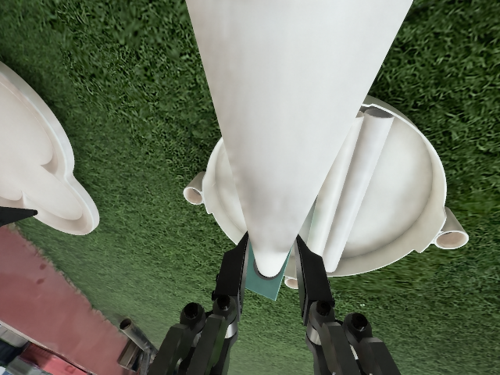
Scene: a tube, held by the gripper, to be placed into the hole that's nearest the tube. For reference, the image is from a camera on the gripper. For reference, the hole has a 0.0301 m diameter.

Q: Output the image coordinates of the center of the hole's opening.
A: [267, 264]

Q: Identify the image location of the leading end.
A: [269, 263]

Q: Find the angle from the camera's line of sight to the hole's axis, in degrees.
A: 8°

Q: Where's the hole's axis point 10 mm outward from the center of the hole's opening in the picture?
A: [267, 263]

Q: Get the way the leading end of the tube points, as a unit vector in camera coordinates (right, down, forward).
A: [0.06, 0.44, 0.90]

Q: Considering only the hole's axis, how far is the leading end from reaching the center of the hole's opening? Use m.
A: Hard to tell from nearly end-on: about 0.000 to 0.020 m. A look from the side would settle it.

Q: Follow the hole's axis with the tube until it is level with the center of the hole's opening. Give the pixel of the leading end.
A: [269, 264]

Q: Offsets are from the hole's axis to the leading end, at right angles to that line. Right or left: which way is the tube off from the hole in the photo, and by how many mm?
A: Right, 2 mm

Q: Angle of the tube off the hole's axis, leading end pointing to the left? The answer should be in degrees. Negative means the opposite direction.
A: 3

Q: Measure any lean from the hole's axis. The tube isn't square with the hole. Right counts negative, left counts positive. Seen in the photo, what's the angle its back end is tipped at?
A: -3°
